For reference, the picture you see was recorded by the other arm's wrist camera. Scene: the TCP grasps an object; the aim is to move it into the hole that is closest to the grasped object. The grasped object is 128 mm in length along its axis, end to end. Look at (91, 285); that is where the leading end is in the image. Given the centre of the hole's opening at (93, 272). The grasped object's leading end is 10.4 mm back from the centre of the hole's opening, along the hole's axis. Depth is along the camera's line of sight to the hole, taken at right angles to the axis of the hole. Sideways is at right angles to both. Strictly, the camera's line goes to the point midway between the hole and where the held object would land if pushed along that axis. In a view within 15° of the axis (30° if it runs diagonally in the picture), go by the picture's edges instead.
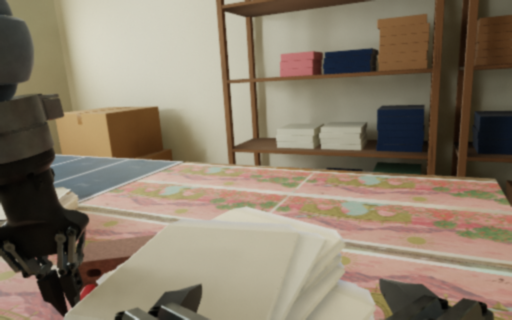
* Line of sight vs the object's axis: 36°
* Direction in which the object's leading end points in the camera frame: [-0.09, -0.21, 0.97]
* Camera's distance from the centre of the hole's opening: 55.7 cm
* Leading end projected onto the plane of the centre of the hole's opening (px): (93, 280)
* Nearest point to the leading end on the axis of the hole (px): (91, 277)
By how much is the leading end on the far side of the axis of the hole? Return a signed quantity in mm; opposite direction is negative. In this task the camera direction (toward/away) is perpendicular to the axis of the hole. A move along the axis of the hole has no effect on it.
10.6
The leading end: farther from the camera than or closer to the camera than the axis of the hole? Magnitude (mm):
10.6 mm farther
